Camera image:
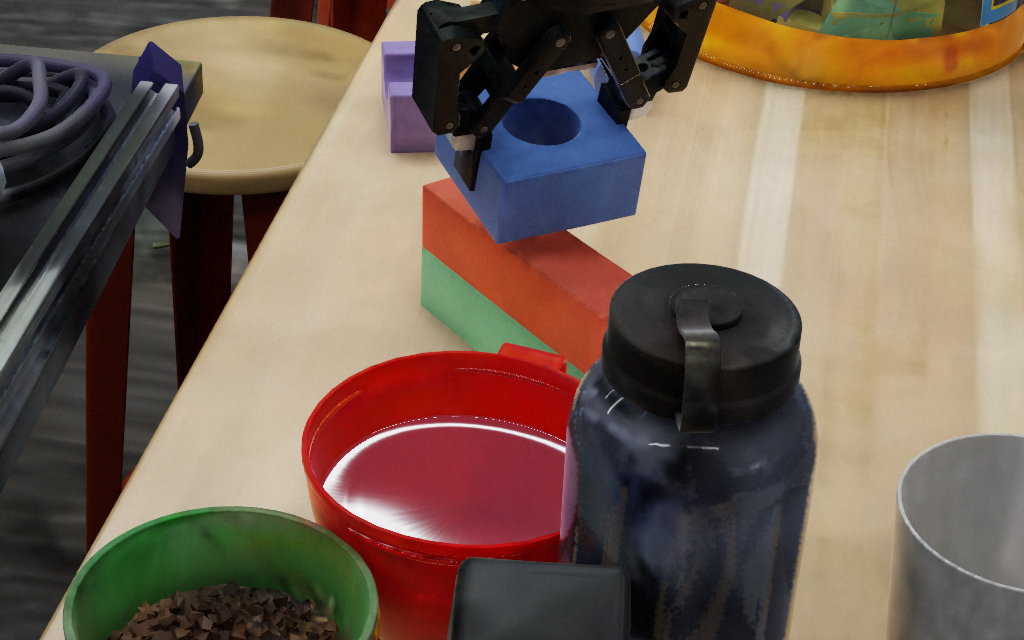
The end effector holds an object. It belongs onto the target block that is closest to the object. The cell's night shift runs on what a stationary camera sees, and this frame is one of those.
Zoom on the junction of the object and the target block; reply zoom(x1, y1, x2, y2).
zoom(330, 30, 760, 460)
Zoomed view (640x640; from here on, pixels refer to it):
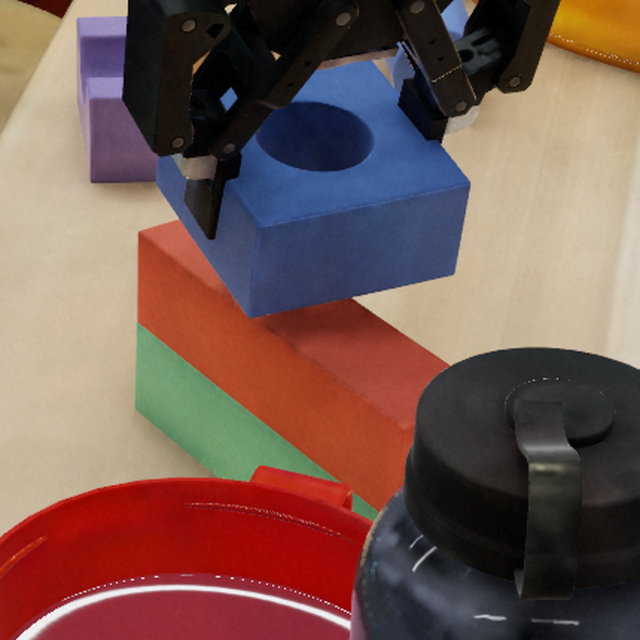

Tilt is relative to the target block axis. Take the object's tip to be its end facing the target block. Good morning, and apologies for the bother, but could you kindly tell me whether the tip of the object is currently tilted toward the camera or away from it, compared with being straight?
Away

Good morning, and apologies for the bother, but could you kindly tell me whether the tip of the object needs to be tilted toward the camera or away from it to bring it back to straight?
Toward

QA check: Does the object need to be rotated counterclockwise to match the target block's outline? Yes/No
Yes

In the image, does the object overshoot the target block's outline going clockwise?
Yes.

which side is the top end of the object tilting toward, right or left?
right

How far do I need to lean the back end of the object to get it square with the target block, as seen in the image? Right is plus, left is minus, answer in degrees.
-4°

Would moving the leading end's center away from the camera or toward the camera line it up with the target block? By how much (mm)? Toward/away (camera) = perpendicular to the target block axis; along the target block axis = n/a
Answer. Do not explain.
toward, 4.5 mm

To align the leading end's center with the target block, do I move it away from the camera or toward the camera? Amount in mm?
toward, 4.5 mm
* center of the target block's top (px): (308, 309)
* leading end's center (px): (303, 229)
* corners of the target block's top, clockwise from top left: (135, 230), (223, 202), (495, 395), (402, 430)
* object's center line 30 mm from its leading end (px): (313, 156)
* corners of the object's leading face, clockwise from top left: (152, 184), (354, 145), (457, 276), (248, 321)
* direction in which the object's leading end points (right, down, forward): [-0.10, 0.75, 0.65]
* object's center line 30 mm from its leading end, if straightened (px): (307, 149)
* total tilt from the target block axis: 9 degrees
